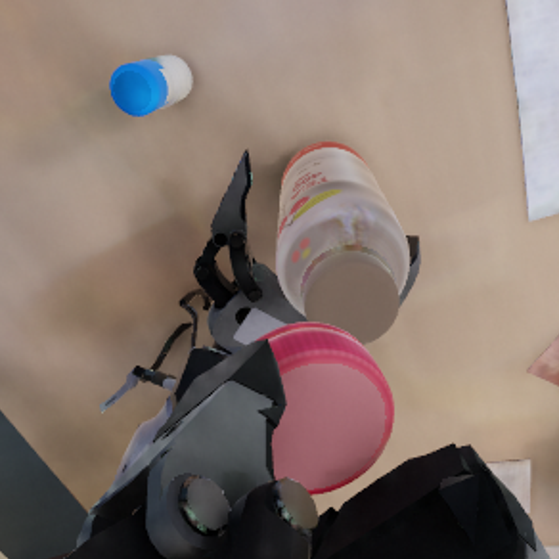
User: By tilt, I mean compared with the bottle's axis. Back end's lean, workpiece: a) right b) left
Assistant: a
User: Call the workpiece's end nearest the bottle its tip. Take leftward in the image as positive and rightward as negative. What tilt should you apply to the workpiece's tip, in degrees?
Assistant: -12.1°
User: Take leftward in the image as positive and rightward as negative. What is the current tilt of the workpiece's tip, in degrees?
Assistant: 12.1°
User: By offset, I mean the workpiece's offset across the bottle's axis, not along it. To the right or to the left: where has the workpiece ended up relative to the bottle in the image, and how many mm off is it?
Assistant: To the left, 18.9 mm
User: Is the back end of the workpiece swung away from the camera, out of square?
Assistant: No
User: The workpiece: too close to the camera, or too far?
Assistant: Too close
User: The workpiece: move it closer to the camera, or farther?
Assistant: Farther
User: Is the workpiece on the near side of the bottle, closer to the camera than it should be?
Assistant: Yes
